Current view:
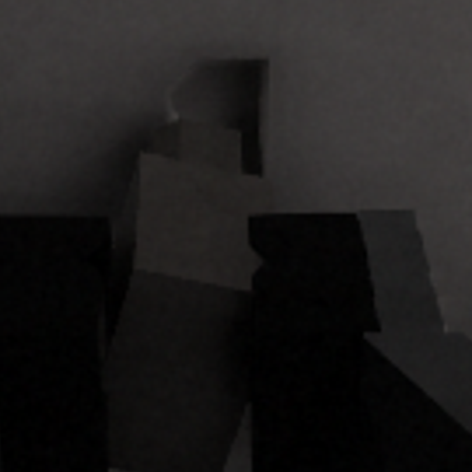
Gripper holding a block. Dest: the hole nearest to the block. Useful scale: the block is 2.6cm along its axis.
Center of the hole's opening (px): [217, 131]

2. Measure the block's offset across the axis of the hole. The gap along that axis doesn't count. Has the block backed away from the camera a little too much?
Yes

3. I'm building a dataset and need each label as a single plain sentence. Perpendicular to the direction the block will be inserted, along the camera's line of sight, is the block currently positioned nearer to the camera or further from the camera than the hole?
It is positioned further from the camera.
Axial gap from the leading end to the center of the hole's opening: 7.1 mm
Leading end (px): [178, 190]
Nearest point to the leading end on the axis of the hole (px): [218, 179]
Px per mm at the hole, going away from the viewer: 7.5
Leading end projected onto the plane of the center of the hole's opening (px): [179, 143]
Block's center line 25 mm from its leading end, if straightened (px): [175, 399]
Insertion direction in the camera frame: [0.00, -0.49, 0.87]

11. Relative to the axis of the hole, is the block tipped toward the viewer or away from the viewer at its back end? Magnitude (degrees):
Toward, 6 deg

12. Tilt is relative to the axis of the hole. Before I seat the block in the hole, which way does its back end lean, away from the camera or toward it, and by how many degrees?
Toward the camera, by 6 degrees.
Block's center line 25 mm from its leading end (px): [177, 375]
